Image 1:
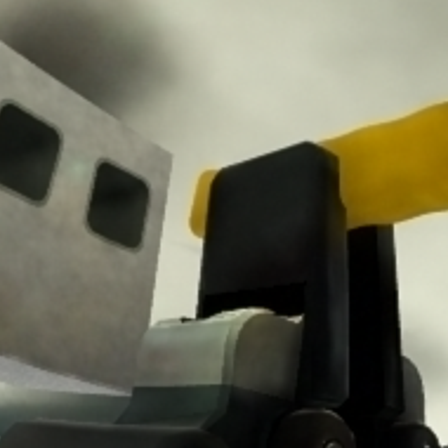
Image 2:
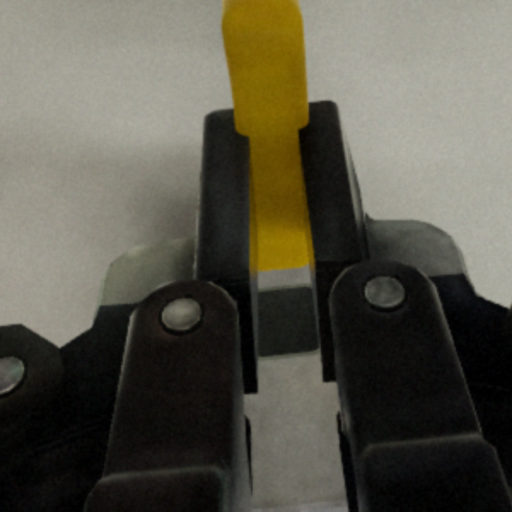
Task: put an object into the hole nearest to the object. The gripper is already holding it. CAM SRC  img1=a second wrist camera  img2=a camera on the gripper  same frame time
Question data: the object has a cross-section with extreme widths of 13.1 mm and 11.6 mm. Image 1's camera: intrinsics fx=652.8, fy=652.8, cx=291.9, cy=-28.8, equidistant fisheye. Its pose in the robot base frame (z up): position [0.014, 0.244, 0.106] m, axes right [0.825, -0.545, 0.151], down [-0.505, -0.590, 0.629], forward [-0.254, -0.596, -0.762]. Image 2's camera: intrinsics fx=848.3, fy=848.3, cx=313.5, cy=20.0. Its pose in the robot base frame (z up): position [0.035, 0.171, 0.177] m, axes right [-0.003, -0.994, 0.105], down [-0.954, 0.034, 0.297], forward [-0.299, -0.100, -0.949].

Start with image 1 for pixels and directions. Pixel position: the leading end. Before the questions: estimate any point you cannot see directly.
x=207, y=212
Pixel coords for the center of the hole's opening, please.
x=119, y=205
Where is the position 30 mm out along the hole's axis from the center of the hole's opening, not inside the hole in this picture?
x=231, y=175
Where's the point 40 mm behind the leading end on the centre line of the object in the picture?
x=412, y=166
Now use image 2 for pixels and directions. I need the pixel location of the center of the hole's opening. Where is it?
x=284, y=320
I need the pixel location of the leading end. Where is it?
x=281, y=249
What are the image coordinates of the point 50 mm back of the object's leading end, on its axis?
x=259, y=5
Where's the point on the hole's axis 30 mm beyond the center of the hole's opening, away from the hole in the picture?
x=277, y=203
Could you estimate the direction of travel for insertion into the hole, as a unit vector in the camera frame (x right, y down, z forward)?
[0.03, 0.87, 0.50]
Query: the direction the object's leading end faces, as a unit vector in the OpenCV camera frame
[0.04, 0.84, 0.54]
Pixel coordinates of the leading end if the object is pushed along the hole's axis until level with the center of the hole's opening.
x=287, y=346
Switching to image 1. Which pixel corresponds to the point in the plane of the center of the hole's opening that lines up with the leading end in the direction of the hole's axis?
x=115, y=233
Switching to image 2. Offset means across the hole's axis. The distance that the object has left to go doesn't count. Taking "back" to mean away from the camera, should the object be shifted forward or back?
back
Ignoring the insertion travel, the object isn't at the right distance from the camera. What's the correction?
Move it farther from the camera.
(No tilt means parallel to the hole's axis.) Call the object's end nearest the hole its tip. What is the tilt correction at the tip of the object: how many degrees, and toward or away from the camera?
3.1° toward the camera
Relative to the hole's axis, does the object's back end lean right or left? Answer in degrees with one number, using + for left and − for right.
1.1
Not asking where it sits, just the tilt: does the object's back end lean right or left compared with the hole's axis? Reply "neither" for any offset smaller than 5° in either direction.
neither
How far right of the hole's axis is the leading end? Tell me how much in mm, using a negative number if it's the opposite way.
0
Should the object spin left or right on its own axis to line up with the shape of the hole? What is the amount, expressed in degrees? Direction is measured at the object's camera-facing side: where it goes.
Right, 1.7°
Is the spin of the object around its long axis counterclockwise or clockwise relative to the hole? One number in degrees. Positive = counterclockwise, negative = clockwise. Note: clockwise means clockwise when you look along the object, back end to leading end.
-1.7
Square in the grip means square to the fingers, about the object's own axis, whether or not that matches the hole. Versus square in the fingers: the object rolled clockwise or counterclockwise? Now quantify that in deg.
Clockwise, 1.5°
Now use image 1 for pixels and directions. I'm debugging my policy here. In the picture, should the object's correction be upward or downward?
Upward
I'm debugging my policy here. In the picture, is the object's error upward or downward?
Downward
